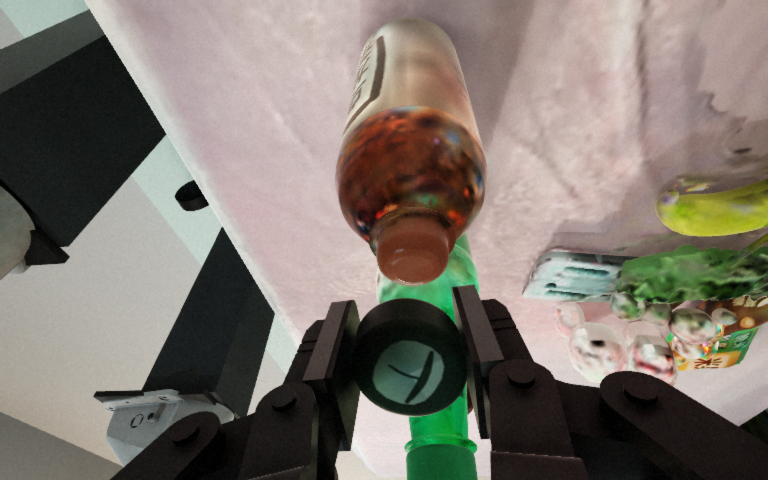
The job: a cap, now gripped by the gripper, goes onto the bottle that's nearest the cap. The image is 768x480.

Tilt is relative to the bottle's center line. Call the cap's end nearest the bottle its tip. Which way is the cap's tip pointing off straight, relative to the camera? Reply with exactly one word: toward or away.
away

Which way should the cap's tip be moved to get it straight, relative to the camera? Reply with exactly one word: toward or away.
toward

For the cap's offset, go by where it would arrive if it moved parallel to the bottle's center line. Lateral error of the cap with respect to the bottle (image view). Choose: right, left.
Left

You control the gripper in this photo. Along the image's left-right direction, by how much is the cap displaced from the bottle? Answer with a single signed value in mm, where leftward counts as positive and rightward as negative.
+2 mm

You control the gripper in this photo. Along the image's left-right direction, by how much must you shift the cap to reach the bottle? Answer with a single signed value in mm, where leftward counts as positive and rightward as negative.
-2 mm
